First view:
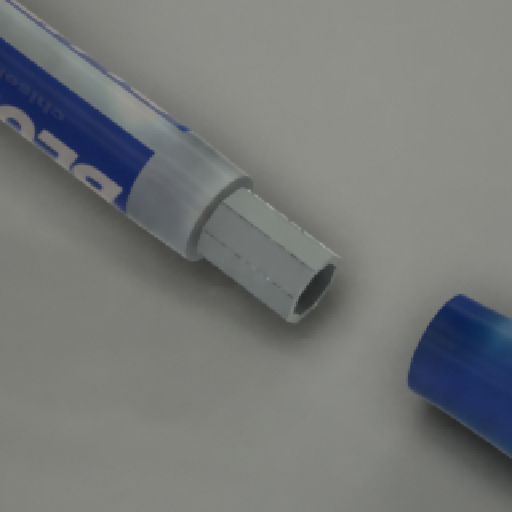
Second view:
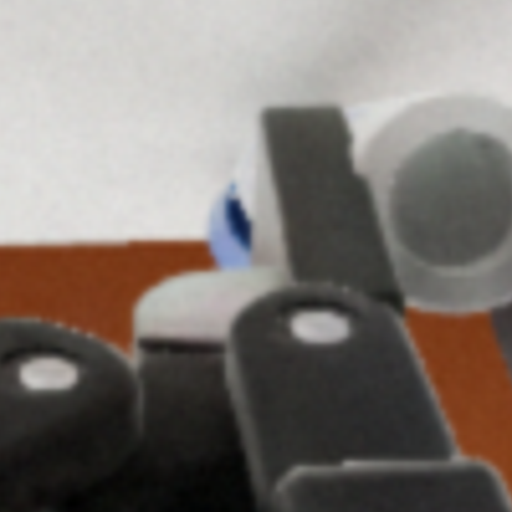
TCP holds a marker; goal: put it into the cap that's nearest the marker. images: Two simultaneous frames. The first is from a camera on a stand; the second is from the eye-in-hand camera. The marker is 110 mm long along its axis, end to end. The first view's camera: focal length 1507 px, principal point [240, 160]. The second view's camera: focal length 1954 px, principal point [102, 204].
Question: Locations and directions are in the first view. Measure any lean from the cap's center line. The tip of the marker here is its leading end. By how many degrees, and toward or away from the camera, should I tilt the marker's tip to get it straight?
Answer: 8 degrees, toward the camera.
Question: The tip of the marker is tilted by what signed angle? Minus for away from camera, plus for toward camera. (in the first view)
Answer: -8°
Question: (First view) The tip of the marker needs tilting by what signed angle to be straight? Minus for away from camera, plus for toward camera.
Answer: +8°
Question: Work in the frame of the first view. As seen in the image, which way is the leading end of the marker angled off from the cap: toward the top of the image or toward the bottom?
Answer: bottom
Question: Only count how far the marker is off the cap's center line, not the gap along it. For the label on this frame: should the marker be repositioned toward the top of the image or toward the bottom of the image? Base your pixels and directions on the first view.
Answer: Top
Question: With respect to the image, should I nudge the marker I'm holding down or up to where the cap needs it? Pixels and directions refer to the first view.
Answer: up
